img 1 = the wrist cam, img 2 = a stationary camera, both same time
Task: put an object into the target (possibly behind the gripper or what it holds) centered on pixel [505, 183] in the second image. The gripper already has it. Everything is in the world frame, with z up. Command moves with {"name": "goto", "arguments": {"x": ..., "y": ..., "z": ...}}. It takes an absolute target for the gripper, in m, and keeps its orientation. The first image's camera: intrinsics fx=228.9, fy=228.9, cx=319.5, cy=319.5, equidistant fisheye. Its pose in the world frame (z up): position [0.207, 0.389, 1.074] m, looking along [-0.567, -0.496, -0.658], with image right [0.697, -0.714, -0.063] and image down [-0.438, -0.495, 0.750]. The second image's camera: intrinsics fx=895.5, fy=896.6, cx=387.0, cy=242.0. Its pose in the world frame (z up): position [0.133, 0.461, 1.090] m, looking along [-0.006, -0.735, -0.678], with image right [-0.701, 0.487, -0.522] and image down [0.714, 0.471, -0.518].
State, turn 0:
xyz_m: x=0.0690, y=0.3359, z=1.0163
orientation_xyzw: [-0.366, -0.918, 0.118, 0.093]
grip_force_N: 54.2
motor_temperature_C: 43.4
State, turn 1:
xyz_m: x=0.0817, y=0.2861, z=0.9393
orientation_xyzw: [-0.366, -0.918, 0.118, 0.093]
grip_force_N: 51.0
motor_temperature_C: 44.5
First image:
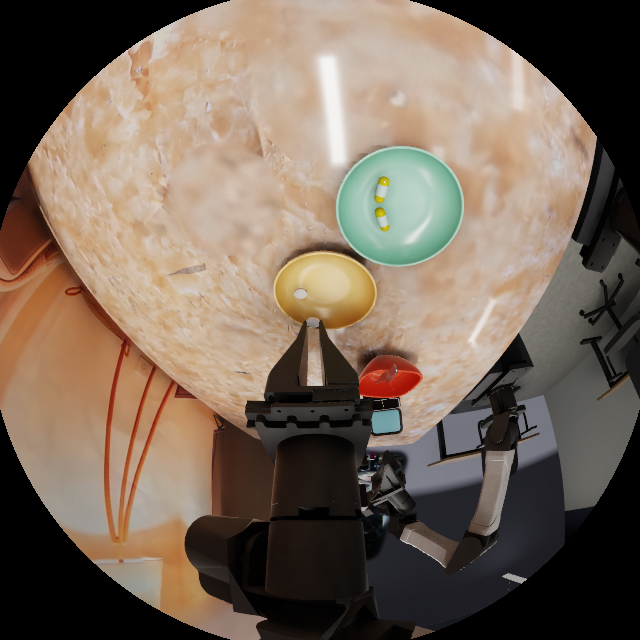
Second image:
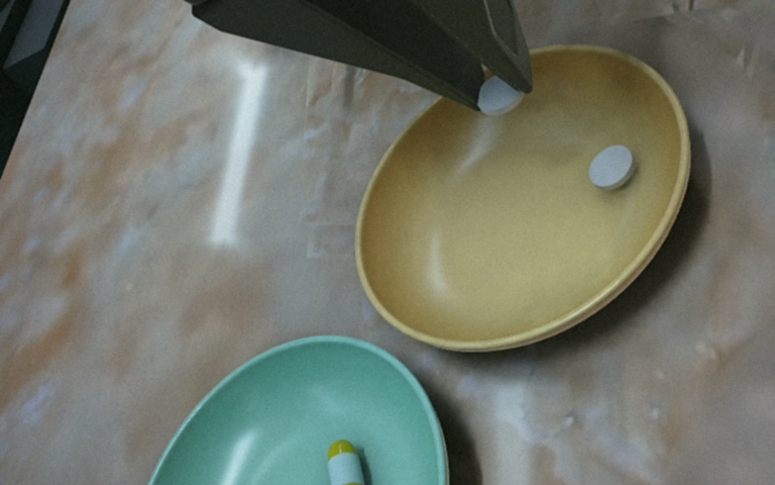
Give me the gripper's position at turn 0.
x=0.0690, y=0.3359, z=1.0163
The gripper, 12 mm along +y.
{"name": "goto", "arguments": {"x": 0.0817, "y": 0.2981, "z": 0.9393}}
